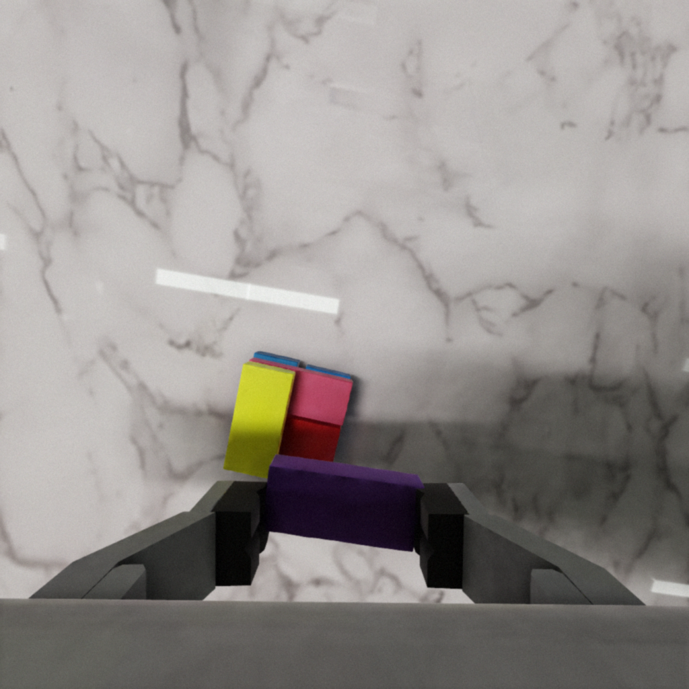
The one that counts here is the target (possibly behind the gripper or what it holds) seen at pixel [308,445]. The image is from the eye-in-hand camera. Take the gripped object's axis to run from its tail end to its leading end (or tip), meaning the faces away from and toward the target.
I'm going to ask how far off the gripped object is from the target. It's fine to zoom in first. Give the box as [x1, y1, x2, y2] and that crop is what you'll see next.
[220, 310, 480, 570]
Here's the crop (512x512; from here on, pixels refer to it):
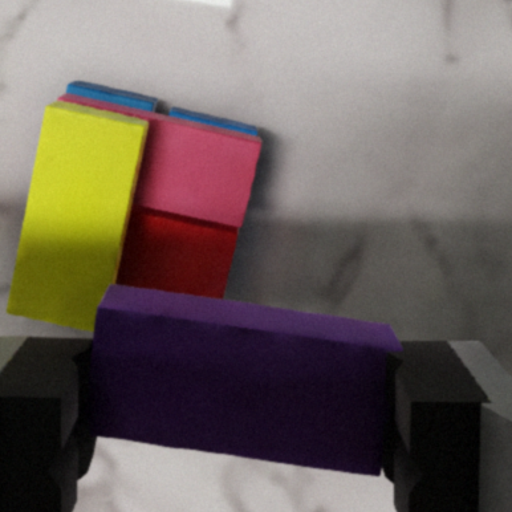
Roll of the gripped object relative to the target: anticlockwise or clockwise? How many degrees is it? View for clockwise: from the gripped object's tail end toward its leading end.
4 deg anticlockwise
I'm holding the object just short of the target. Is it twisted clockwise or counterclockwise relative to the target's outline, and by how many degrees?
Counterclockwise, 4 degrees.
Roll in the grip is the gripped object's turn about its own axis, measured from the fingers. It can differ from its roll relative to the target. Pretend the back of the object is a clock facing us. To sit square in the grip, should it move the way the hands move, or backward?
It should move backward, 8°.
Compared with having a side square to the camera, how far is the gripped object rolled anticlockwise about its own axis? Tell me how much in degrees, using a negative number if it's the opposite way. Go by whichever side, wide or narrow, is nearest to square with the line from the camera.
-8
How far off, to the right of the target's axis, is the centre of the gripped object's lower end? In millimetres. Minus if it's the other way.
13.5
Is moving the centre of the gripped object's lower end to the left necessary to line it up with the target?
Yes
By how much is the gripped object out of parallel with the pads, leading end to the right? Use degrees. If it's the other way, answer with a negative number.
0
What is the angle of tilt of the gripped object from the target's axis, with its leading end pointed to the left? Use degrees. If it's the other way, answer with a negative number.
-1
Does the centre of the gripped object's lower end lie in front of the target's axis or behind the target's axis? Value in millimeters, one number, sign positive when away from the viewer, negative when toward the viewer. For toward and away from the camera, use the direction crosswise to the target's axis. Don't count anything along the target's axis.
-1.9
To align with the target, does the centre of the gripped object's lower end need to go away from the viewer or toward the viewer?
Away
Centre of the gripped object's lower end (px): (241, 362)
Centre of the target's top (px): (175, 266)
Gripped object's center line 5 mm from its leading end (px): (240, 384)
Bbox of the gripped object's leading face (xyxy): [92, 282, 392, 440]
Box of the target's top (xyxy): [111, 210, 239, 321]
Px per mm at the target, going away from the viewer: 4.6
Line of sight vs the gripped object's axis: 34 deg
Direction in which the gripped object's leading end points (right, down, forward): [0.00, -0.10, 0.99]
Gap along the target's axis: 32.5 mm
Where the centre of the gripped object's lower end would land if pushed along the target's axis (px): (240, 265)
